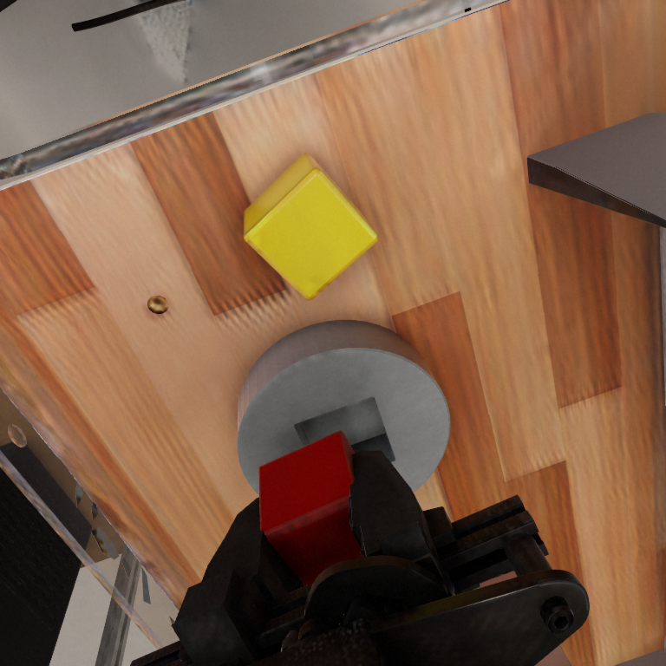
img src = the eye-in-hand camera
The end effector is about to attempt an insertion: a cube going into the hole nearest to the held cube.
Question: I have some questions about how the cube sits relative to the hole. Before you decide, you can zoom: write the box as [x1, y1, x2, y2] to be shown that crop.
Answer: [120, 250, 480, 610]
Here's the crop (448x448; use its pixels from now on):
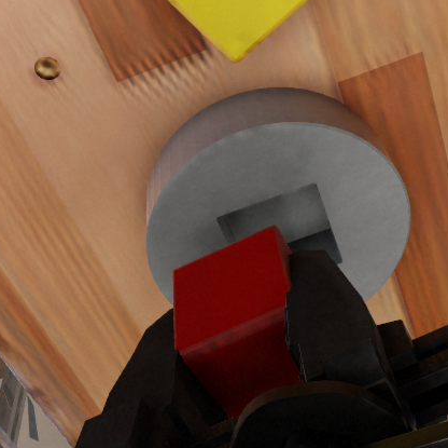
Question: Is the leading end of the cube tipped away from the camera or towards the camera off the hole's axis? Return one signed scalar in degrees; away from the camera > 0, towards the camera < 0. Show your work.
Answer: If it were straight, the cube would be seen about 43° from end-on
It's seen about 43° from end-on
Its back end leans 43 - 43 = 0°
Answer: 0
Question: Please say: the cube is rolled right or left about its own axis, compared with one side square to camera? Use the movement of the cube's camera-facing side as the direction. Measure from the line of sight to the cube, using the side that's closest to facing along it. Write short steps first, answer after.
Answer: Across its leading end, its midline runs from (198, 305) to (297, 261)
Square to the camera, that would run from (193, 294) to (301, 273)
So it's rolled about 17° left
Answer: Left
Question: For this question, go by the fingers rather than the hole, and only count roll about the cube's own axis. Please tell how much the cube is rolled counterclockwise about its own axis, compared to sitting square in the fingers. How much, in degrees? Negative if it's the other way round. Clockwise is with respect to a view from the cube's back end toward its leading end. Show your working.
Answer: Across its leading end, its midline runs from (198, 305) to (297, 261)
Square in the fingers, that would run from (198, 306) to (297, 260)
So it's rolled about 1° clockwise
Answer: -1
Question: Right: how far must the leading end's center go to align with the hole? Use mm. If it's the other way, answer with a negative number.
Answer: 11.9
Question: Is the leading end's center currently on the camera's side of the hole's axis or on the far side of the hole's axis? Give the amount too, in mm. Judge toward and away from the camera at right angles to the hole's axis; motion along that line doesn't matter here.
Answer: Camera's side, 11.5 mm
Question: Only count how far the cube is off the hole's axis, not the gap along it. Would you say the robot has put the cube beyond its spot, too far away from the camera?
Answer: No
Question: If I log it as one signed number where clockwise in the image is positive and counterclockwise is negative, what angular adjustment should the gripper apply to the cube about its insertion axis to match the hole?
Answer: 6°
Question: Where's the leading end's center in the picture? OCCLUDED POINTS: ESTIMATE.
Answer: (247, 283)
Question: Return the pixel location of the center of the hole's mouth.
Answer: (282, 240)
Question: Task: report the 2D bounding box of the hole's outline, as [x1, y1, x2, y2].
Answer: [215, 182, 343, 295]
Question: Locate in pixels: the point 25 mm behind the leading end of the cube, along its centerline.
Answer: (261, 361)
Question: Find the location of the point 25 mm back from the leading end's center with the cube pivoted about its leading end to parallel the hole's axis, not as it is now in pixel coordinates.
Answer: (261, 360)
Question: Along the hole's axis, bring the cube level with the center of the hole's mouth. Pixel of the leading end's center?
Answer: (236, 219)
